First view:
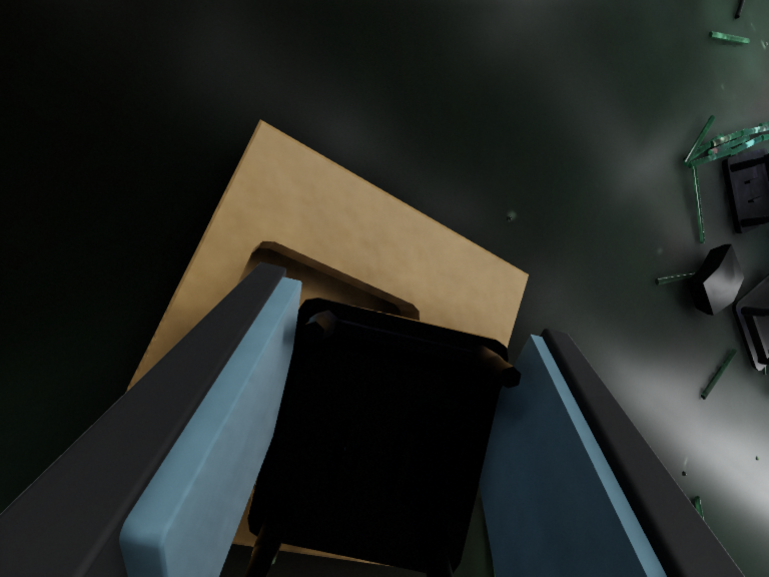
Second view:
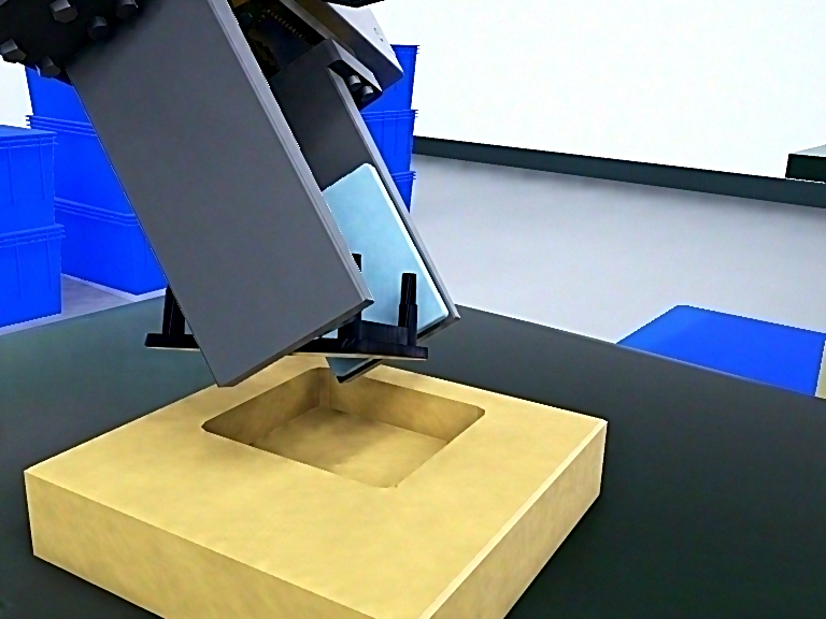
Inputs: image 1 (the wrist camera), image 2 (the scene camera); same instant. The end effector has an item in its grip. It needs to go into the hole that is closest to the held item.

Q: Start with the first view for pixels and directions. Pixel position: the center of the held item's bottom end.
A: [379, 432]

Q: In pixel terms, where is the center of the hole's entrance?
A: [310, 372]

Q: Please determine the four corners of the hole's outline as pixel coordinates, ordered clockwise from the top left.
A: [260, 233], [423, 309], [356, 500], [156, 458]

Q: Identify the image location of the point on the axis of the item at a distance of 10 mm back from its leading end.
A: [380, 457]

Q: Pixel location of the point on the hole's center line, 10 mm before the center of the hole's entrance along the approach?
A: [321, 381]

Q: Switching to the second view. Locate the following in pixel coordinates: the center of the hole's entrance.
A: [348, 418]

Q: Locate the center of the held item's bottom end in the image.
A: [294, 354]

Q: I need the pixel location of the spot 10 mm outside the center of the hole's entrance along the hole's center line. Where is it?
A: [348, 374]

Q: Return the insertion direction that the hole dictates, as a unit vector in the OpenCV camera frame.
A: [-0.03, 0.95, 0.30]

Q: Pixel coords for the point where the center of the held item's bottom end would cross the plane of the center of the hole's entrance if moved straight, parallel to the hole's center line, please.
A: [295, 432]

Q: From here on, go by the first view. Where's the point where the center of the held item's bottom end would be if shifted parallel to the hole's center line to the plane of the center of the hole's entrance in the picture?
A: [349, 408]

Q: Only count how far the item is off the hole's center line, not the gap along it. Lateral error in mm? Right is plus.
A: 9.2 mm

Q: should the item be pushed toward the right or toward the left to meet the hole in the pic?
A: toward the left

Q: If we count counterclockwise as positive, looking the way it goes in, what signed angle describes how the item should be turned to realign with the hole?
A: -9.2°

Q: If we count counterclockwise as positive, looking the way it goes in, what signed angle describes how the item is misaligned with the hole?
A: 9.2°

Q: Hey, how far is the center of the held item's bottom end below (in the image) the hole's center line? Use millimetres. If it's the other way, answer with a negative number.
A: 8.8

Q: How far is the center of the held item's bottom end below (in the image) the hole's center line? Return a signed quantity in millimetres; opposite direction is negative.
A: 8.8

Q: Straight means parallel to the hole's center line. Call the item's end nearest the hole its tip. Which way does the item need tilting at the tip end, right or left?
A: Left

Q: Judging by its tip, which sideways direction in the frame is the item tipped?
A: Right

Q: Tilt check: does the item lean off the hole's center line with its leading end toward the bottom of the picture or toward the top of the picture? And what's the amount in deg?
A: 2.4 degrees up

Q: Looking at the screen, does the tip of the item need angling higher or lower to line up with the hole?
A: Lower
